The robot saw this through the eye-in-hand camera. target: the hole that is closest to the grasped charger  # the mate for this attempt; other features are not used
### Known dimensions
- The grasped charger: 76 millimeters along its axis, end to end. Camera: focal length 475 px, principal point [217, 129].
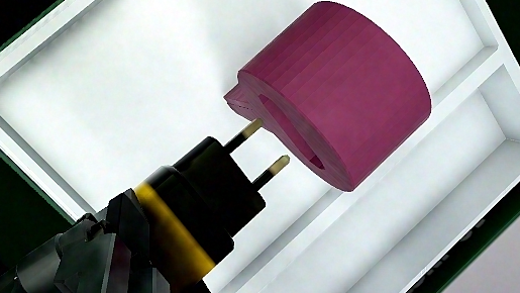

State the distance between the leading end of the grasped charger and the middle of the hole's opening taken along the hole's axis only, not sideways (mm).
6.3
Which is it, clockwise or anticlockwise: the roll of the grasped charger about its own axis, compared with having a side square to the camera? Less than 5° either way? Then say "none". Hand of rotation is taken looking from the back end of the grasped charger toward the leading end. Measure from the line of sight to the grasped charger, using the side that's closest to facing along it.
clockwise
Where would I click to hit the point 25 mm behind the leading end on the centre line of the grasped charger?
[226, 181]
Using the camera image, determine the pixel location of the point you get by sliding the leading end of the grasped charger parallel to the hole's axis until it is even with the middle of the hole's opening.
[286, 127]
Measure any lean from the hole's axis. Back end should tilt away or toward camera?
away
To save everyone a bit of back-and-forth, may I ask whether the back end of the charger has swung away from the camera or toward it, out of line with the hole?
Toward
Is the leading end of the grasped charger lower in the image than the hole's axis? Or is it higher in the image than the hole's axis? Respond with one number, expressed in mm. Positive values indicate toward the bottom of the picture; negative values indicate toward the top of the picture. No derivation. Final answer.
-2.6
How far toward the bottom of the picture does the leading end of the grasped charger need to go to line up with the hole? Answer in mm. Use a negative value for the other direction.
2.6
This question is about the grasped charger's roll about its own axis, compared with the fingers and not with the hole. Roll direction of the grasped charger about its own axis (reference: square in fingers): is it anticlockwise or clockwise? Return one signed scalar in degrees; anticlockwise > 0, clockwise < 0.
6.3
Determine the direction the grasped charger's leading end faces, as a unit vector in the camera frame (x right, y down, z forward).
[0.75, -0.63, 0.22]
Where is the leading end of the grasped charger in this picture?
[275, 138]
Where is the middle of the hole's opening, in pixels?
[291, 132]
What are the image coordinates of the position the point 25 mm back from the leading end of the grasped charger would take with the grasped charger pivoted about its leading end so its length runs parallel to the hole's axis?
[226, 183]
